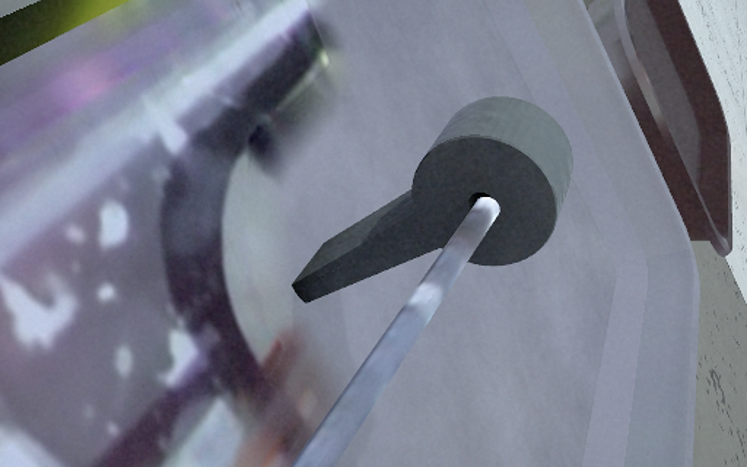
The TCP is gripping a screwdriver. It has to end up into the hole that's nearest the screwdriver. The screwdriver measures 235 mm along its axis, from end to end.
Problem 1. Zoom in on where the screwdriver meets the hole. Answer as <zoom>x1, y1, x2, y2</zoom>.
<zoom>390, 70, 590, 270</zoom>
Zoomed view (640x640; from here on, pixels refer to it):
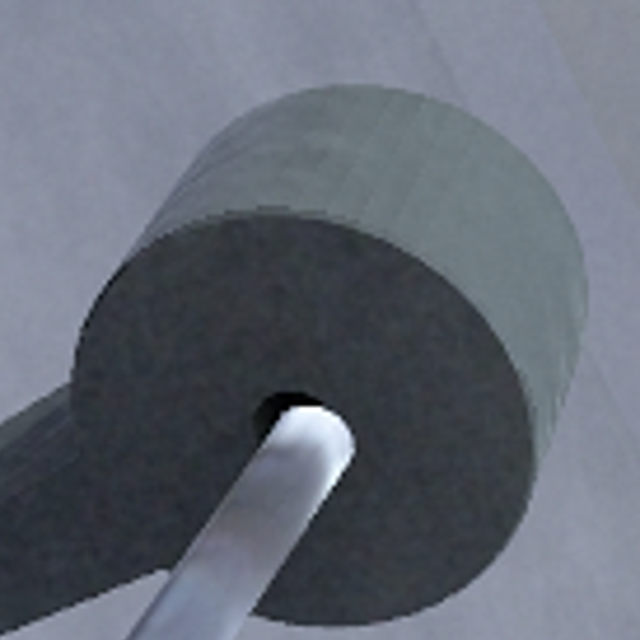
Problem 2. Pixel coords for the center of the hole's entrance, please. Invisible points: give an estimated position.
[295, 430]
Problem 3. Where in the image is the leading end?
[318, 435]
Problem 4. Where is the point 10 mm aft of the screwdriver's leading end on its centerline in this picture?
[265, 508]
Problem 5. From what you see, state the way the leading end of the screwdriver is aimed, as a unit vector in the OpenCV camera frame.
[0.45, -0.50, 0.74]
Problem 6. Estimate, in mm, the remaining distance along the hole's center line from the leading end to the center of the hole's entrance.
14.7 mm
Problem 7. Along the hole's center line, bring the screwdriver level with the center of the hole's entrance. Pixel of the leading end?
[366, 337]
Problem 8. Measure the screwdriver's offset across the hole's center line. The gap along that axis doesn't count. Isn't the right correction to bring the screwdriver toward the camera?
No
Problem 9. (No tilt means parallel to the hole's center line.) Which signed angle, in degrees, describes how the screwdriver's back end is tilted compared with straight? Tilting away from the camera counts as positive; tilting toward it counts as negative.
+3°
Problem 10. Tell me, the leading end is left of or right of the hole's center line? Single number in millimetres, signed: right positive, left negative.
1.6
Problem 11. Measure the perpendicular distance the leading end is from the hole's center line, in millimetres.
9.9 mm
